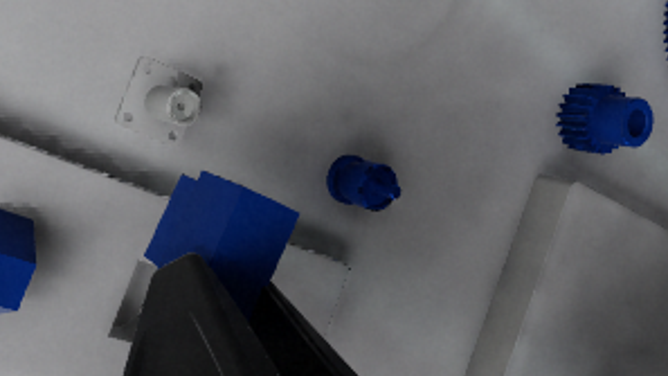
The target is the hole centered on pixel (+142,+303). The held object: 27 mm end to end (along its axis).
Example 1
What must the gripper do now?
Shift the held object 3.0 mm to the right and 26.5 mm toward the bottom of the picture. Then guide it straight in.
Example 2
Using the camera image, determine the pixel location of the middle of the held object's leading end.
(181, 222)
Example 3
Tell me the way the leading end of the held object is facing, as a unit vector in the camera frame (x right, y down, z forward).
[-0.43, -0.11, 0.90]
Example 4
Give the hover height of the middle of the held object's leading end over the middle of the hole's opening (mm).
30.8
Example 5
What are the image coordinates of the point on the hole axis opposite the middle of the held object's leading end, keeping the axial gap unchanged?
(196, 353)
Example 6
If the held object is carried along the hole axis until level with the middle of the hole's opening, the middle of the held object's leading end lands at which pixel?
(128, 193)
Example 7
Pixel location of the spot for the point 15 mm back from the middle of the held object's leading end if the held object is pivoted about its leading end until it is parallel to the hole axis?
(214, 241)
